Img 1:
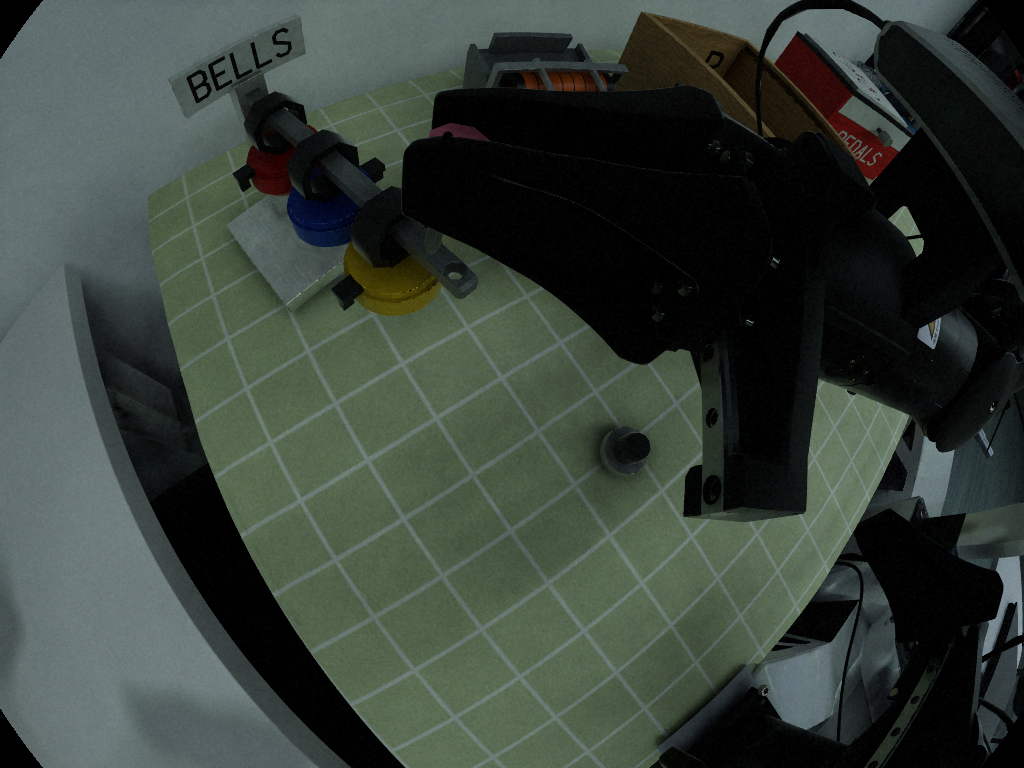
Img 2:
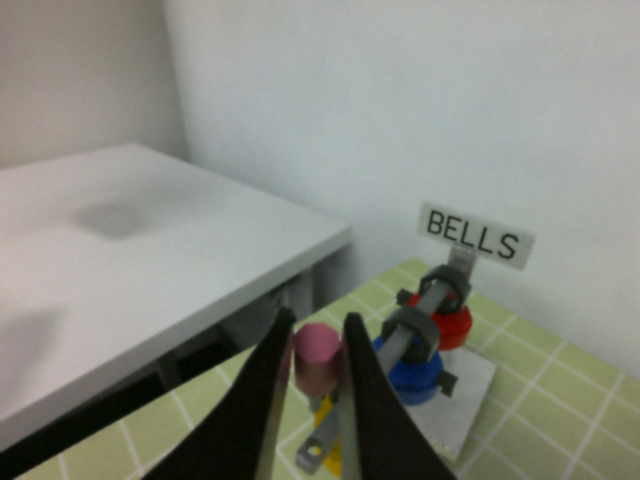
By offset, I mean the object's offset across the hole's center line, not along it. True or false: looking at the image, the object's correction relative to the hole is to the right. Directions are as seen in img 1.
True

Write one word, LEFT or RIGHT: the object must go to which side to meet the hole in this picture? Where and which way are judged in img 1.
RIGHT

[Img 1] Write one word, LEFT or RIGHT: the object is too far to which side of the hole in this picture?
LEFT

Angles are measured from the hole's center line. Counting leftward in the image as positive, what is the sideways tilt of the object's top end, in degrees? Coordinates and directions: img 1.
-7°

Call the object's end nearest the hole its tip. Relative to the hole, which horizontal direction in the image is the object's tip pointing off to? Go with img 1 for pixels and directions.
Left

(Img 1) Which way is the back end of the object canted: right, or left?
It's canted right.

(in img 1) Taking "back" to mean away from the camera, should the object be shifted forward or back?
forward

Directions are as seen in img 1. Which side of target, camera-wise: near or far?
Far.

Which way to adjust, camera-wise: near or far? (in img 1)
Near.
